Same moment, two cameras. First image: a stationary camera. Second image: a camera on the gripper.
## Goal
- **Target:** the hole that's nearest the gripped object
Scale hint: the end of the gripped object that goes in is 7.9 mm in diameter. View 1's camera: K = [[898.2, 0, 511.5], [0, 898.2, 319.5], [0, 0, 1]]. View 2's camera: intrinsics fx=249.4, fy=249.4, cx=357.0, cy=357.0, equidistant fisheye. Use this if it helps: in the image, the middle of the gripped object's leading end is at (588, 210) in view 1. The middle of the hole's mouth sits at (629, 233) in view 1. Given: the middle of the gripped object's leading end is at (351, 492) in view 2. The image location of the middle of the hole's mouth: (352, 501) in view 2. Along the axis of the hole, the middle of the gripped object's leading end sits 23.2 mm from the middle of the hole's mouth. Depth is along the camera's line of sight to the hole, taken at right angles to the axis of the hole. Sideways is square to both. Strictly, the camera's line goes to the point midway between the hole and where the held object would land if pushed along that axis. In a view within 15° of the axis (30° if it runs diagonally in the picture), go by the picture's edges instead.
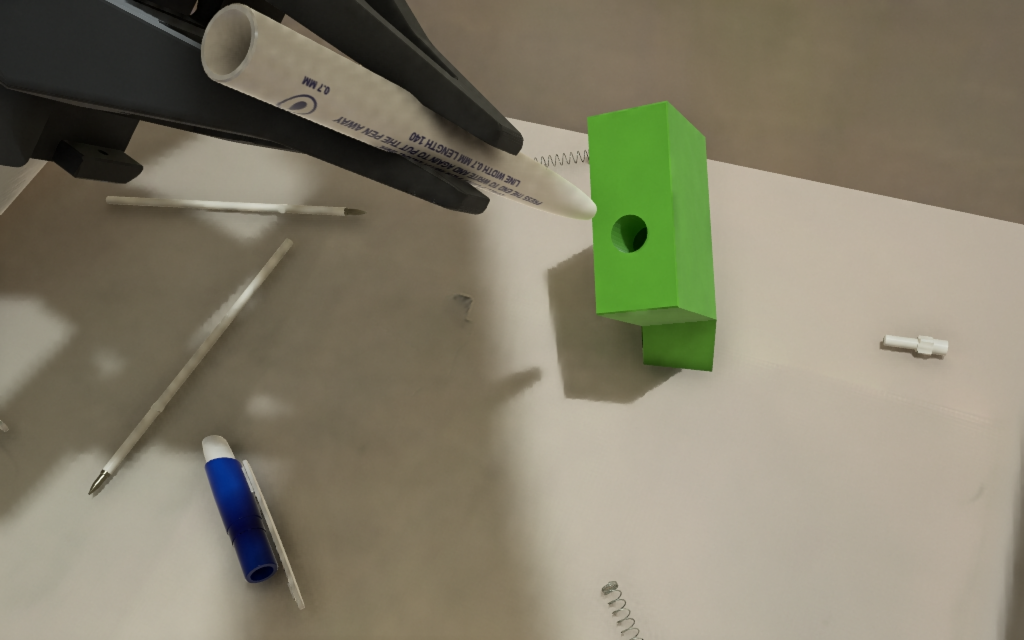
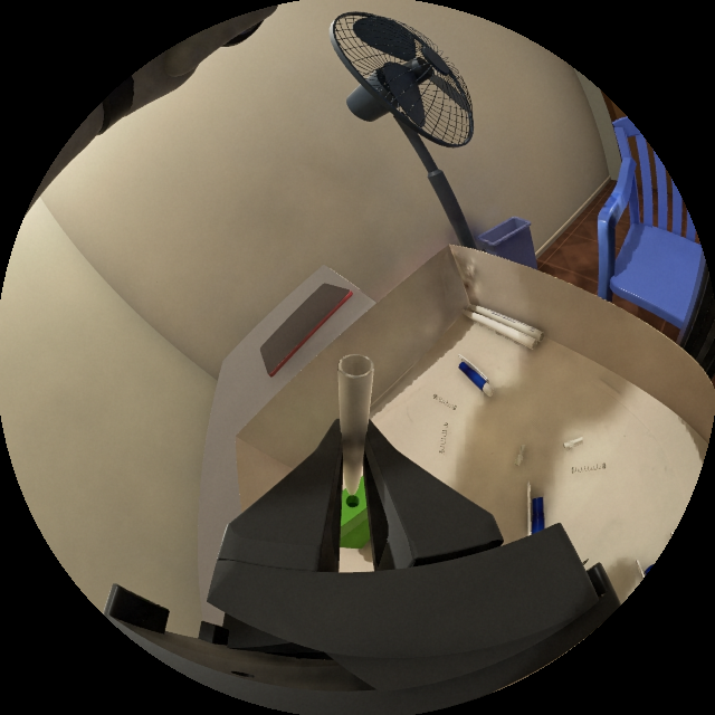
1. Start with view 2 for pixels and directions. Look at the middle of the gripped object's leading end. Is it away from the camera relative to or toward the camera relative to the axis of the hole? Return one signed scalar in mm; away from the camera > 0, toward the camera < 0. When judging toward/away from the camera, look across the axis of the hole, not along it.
-1.8

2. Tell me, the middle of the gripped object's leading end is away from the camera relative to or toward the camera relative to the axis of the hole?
toward

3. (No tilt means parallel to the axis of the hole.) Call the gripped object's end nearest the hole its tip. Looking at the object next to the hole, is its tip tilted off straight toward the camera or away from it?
Its tip is tilted off away from the camera.
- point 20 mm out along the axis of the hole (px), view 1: (598, 218)
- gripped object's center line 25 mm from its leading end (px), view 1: (535, 185)
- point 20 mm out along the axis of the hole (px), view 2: (352, 491)
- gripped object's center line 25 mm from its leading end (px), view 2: (352, 477)
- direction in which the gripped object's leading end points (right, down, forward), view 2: [-0.03, 0.76, 0.64]
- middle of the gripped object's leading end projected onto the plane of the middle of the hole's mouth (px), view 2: (352, 503)
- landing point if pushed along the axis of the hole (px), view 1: (624, 228)

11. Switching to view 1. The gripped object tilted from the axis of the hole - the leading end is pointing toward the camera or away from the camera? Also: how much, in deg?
3° toward
